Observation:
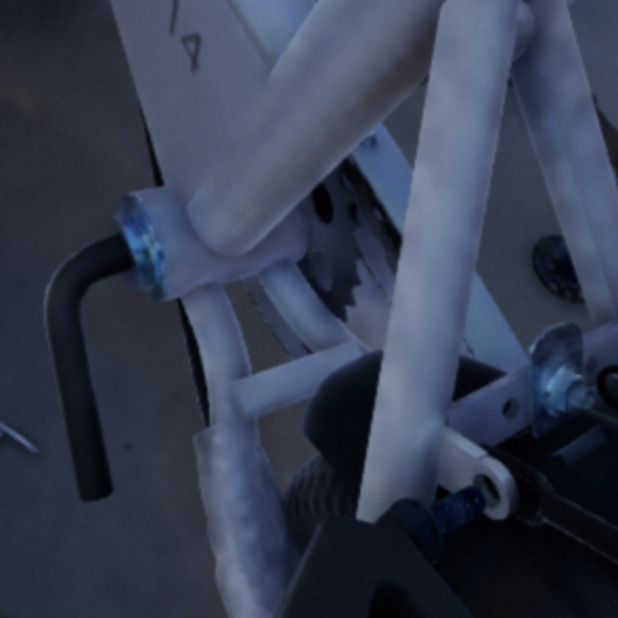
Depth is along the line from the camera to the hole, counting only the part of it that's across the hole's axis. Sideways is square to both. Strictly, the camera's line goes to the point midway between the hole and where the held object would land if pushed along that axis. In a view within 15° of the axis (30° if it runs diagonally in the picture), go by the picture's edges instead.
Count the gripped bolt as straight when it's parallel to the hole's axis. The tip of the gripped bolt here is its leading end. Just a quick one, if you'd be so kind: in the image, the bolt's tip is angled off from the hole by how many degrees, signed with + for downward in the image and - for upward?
+3.3°

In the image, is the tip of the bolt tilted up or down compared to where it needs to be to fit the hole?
down

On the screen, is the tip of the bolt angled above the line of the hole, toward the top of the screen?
No

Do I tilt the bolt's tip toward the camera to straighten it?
Yes.

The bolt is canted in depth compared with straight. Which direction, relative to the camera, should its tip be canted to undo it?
Toward the camera

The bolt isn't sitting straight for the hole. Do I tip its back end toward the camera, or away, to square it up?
Away
